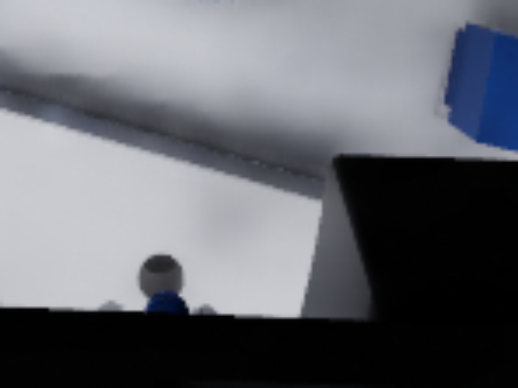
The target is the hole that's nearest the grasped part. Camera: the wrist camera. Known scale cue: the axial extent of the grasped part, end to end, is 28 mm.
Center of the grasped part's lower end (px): (166, 314)
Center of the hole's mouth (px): (161, 278)
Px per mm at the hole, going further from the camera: 5.3
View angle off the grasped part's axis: 15 deg
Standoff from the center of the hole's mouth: 15.9 mm
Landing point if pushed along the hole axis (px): (163, 278)
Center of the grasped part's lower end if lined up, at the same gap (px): (164, 314)
